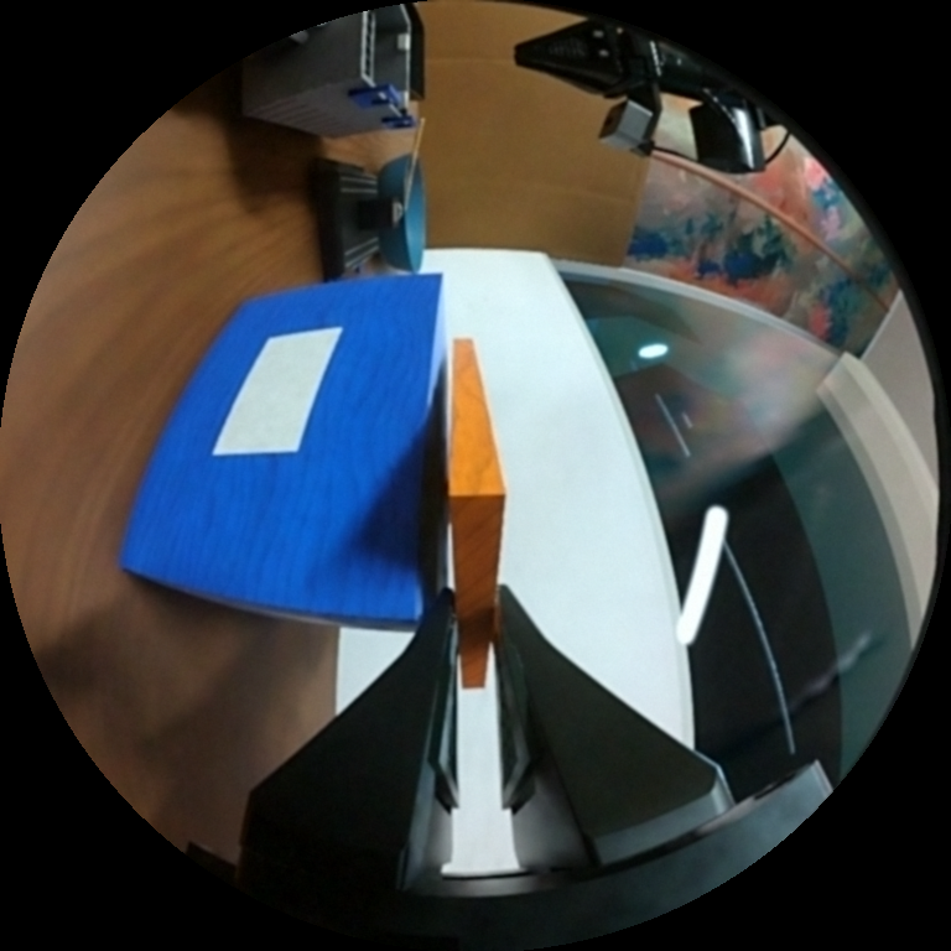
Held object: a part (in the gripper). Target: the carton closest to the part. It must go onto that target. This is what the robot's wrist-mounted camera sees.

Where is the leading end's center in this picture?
(455, 498)
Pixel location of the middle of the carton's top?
(442, 470)
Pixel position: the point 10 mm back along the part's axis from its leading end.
(478, 498)
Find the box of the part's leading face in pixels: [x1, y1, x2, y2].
[448, 338, 461, 689]
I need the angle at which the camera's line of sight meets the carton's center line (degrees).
86
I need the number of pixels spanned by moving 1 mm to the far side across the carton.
0.2
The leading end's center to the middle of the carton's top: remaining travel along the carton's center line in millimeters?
6.6 mm
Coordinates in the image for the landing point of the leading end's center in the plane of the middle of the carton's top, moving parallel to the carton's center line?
(439, 498)
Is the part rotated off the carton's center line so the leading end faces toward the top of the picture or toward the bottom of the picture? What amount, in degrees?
1° down
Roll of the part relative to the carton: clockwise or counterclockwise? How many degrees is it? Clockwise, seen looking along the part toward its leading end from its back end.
25° clockwise
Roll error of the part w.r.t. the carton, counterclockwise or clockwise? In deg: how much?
25° clockwise
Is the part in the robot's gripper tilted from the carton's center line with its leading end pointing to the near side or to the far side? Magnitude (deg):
1° to the near side
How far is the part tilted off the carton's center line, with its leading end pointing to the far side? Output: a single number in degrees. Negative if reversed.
-1
